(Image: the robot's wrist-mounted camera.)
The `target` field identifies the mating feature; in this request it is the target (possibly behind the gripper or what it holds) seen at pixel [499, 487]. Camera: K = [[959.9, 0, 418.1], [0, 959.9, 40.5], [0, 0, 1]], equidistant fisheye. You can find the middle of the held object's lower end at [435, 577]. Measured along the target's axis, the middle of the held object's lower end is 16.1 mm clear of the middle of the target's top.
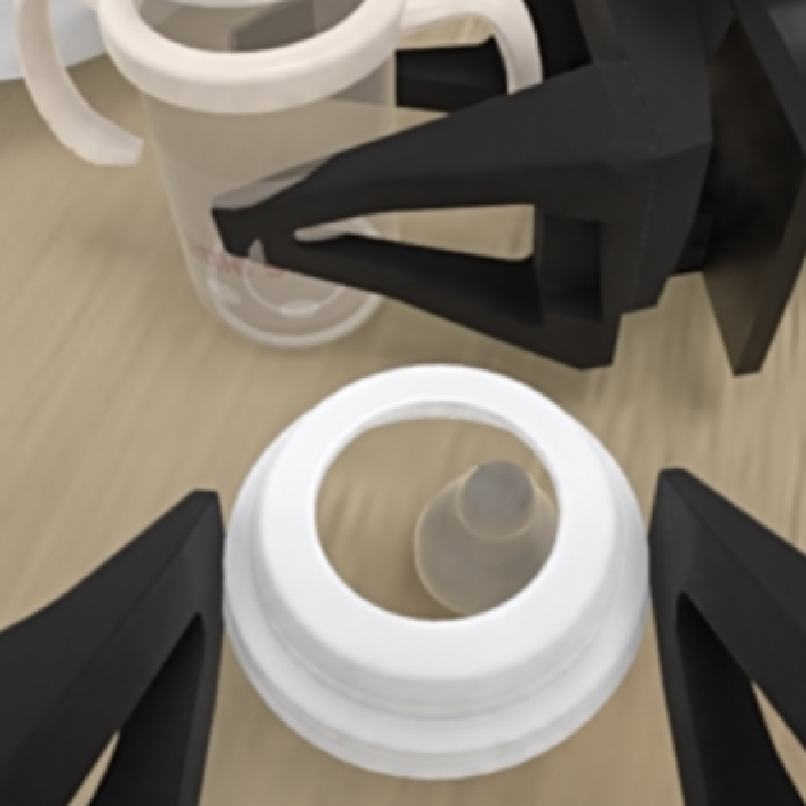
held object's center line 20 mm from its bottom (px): [437, 518]
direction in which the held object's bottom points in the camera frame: [0.00, 0.77, 0.64]
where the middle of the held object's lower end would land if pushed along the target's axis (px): [434, 611]
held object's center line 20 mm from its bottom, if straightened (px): [438, 521]
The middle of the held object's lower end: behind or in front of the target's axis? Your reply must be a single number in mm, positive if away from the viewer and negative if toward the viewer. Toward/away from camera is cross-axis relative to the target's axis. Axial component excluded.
-20.4
